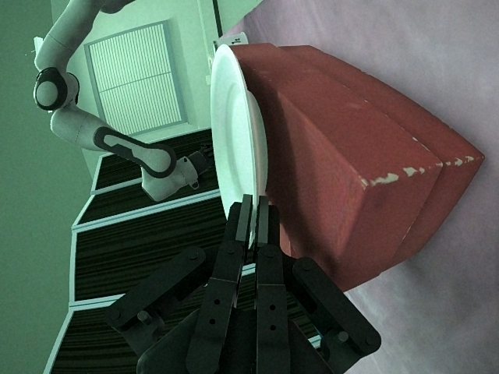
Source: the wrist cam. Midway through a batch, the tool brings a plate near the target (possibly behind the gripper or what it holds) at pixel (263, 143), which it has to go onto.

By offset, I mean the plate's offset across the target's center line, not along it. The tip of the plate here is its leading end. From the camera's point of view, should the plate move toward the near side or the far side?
Toward the near side.
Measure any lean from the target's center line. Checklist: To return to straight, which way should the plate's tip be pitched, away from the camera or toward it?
The tip should be pitched 2.7° toward the camera.
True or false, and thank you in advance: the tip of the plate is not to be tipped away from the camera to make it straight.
True
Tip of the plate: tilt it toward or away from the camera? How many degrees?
Toward, 2.7°
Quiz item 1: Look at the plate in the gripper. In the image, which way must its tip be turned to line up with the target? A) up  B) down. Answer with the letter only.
A
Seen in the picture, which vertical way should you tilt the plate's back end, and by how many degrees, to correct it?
Down, 6.6°
